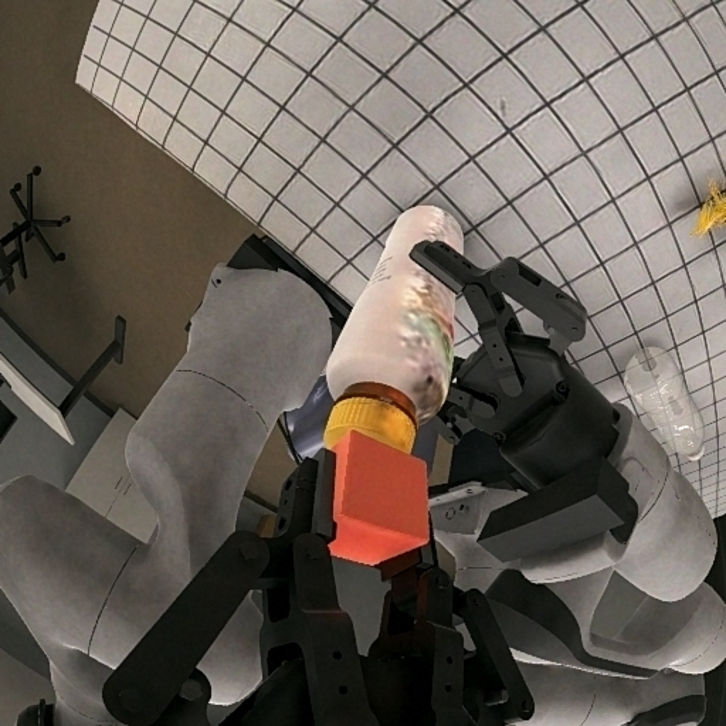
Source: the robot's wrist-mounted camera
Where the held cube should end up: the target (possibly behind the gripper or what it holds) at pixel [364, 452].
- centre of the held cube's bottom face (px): (366, 465)
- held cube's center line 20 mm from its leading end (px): (362, 509)
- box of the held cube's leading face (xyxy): [308, 426, 427, 495]
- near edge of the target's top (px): (370, 430)
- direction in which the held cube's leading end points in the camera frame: [0.07, -0.64, 0.77]
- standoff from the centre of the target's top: 8.6 mm
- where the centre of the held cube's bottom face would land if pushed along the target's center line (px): (371, 448)
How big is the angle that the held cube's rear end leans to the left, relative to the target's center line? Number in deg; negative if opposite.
-10.4
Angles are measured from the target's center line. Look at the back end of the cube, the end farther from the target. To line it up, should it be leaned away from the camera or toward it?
Away
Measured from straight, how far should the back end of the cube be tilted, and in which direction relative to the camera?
8.1°, away from the camera
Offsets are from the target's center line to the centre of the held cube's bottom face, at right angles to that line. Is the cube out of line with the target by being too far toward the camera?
Yes
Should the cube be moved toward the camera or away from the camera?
away from the camera
